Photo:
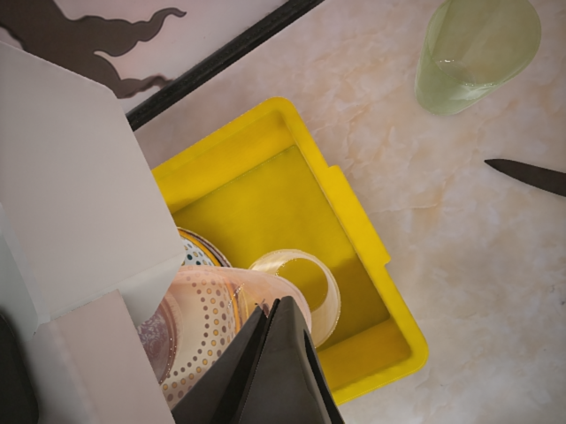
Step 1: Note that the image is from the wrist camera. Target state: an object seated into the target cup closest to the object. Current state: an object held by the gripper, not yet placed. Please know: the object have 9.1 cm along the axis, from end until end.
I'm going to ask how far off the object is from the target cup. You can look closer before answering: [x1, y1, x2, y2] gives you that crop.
[160, 180, 390, 410]
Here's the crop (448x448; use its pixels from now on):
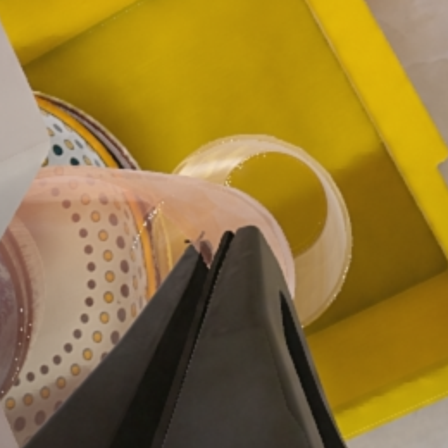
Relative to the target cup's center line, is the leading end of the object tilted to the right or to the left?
Right
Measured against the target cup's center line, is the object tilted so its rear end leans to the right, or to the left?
Left
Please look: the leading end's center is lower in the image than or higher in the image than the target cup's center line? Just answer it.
Lower
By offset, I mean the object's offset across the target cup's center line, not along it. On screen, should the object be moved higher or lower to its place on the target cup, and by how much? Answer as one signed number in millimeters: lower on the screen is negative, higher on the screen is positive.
+4.9 mm
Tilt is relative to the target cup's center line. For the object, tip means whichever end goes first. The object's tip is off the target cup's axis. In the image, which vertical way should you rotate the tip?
Up
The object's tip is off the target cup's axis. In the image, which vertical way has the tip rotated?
Down
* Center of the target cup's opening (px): [248, 236]
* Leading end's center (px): [210, 272]
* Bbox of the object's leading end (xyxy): [131, 183, 295, 364]
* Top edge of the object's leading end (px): [211, 183]
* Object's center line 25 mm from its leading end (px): [182, 289]
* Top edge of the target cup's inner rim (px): [248, 139]
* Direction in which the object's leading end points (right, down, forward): [0.31, 0.11, 0.95]
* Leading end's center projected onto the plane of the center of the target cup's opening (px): [231, 247]
